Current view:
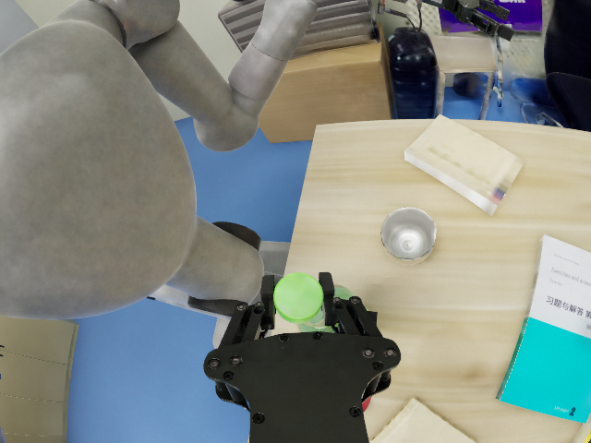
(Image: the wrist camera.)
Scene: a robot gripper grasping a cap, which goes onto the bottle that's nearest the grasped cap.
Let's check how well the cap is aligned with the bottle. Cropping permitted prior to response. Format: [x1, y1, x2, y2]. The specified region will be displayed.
[260, 260, 360, 360]
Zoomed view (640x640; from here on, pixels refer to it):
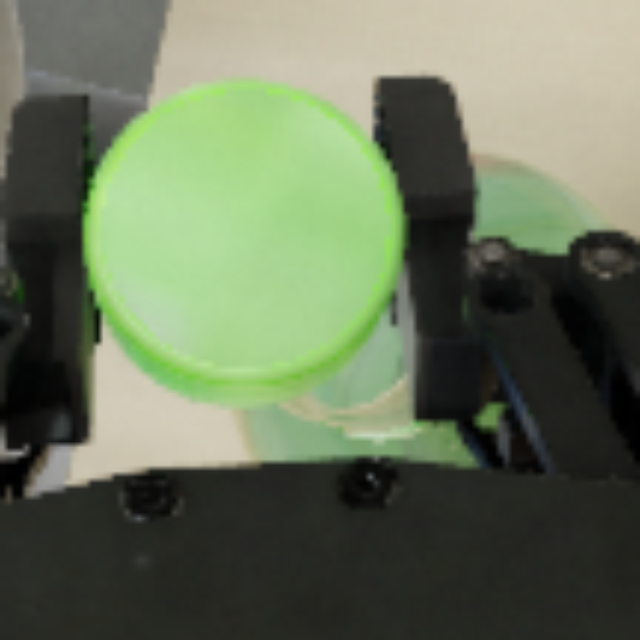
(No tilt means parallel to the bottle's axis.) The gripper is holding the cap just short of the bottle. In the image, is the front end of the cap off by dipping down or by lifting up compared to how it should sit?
down
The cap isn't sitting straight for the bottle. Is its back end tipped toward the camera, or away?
Toward
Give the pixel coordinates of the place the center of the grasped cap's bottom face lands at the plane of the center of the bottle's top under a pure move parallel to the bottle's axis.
[340, 305]
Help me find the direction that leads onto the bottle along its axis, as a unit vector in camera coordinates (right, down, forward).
[0.36, 0.42, 0.83]
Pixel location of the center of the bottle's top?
[338, 319]
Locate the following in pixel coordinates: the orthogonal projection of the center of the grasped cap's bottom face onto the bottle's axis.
[238, 277]
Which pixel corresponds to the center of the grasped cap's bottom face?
[241, 261]
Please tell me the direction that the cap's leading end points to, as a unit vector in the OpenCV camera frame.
[0.01, 0.47, 0.88]
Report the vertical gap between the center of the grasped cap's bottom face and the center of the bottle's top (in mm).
34
